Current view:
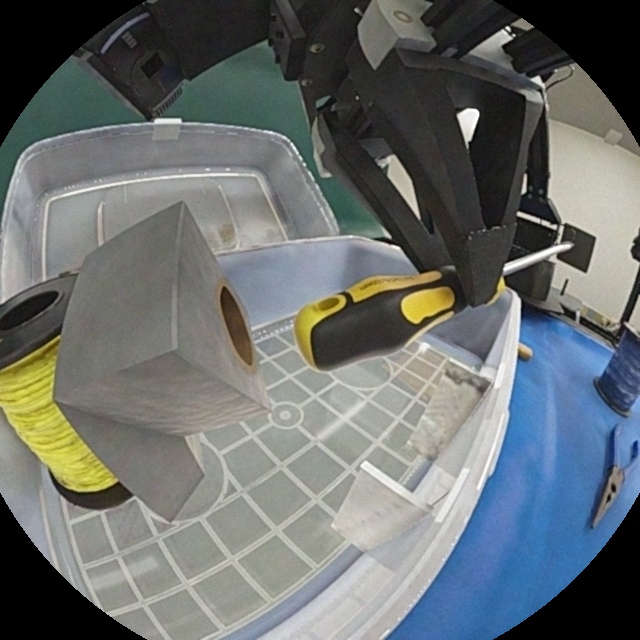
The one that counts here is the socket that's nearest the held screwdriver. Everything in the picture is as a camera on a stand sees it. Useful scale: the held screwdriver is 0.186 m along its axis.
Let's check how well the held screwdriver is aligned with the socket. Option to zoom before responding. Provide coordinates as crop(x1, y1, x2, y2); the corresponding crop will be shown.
crop(190, 160, 550, 520)
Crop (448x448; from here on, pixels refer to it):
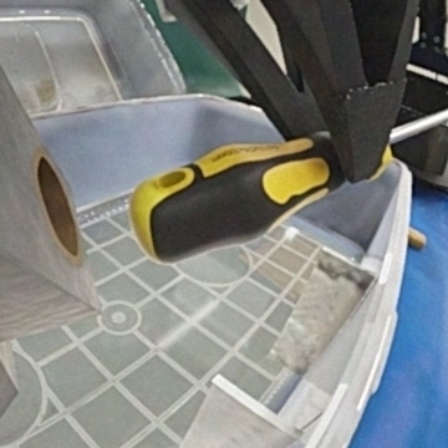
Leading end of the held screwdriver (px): (132, 231)
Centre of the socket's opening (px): (59, 206)
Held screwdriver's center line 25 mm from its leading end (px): (217, 202)
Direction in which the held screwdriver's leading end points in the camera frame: [-0.94, 0.32, -0.09]
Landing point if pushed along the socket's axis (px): (79, 249)
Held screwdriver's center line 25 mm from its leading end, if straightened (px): (217, 201)

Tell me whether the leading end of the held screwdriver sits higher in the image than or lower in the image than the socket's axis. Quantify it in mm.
13 mm lower

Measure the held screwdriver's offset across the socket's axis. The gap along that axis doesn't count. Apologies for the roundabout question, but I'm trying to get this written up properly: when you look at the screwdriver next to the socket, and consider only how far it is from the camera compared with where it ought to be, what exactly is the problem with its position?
It's too far from the camera

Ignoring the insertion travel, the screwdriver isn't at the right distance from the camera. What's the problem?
It's too far from the camera.

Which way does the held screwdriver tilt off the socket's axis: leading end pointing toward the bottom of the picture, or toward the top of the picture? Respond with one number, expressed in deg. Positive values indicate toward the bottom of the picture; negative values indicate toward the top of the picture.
0

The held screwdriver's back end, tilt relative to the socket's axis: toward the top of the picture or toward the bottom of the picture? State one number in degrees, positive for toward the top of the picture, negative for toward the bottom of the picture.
0
